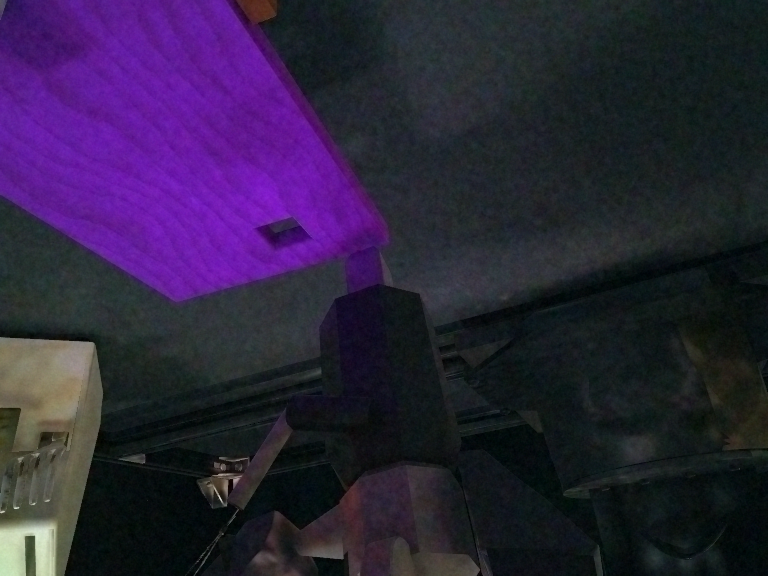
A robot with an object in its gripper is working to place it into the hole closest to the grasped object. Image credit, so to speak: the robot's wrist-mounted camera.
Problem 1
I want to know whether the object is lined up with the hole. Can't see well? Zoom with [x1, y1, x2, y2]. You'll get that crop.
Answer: [200, 110, 540, 450]
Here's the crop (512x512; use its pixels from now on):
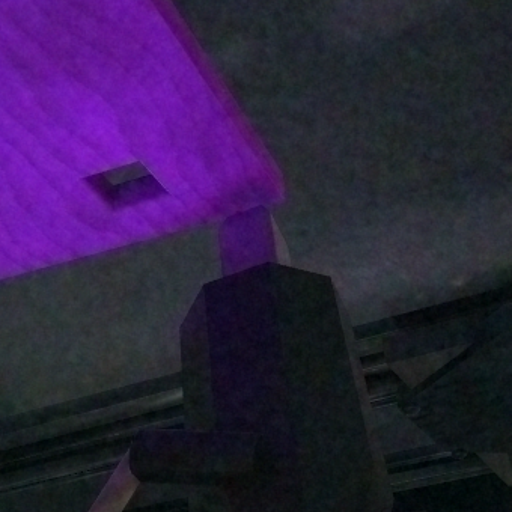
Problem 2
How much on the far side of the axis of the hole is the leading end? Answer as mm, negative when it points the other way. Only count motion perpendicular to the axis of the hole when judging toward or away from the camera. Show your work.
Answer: Leading end at (250, 223), hole at (125, 188)
Gap along the axis ≈ 6.0 mm
Pushed straight in, it lands at (248, 196)
Its miss has a component of 13.1 px away from the camera
Scale that way ≈ 3.03 px/mm
Offset = 13.1 / 3.03 = 4.3 mm
=> 4.3
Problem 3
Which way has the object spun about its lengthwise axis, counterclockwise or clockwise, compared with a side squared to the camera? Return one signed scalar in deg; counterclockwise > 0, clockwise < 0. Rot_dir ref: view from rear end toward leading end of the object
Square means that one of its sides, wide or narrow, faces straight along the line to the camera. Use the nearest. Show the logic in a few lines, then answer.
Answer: Across its leading end, its midline runs from (230, 230) to (271, 215)
Square to the camera, that would run from (229, 226) to (272, 220)
So it's rolled about 15° counterclockwise
=> 15
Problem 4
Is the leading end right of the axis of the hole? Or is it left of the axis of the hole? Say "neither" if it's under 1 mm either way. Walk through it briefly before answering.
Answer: Leading end at (250, 223), hole at (125, 188)
Gap along the axis ≈ 6.0 mm
Pushed straight in, it lands at (248, 196)
Its miss has a component of 121.9 px right
Scale that way ≈ 5.47 px/mm
Offset = 121.9 / 5.47 = 22.3 mm
=> right
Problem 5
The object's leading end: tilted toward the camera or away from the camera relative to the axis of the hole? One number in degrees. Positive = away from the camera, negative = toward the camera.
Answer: 16
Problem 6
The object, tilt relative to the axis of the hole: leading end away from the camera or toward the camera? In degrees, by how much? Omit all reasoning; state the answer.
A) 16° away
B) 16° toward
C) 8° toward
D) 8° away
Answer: A
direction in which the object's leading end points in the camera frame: [-0.12, -0.71, 0.70]
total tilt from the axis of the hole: 16°
